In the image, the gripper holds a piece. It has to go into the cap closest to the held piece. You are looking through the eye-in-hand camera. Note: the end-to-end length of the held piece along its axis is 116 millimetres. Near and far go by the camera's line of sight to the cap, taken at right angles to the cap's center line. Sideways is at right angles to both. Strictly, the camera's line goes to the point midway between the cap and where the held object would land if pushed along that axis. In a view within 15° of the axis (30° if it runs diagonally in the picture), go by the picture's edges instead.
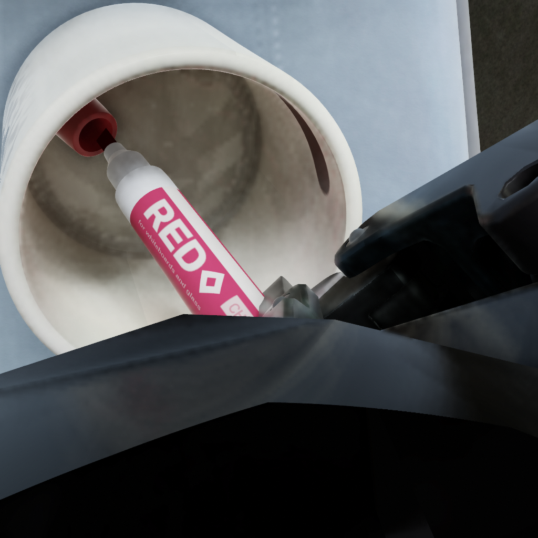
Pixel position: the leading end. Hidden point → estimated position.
[103, 134]
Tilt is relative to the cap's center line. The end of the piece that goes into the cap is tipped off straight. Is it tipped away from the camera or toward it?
away
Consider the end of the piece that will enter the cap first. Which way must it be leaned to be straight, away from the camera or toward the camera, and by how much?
Toward the camera, 1.9°
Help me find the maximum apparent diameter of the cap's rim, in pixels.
38 px
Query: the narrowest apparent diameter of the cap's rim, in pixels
28 px
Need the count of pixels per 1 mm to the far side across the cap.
2.3
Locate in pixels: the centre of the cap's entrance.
[96, 135]
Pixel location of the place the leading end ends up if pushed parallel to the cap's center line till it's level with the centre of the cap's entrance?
[80, 112]
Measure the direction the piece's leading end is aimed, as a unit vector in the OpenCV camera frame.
[-0.56, -0.68, 0.47]
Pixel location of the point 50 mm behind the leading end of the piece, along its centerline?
[188, 247]
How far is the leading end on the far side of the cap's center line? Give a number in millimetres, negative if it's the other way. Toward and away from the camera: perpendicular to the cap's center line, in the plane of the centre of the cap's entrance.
-11.1
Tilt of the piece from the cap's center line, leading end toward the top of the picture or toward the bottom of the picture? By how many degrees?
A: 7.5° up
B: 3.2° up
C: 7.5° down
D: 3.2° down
A
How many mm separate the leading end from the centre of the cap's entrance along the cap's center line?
13.3 mm
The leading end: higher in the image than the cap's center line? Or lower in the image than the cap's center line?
higher
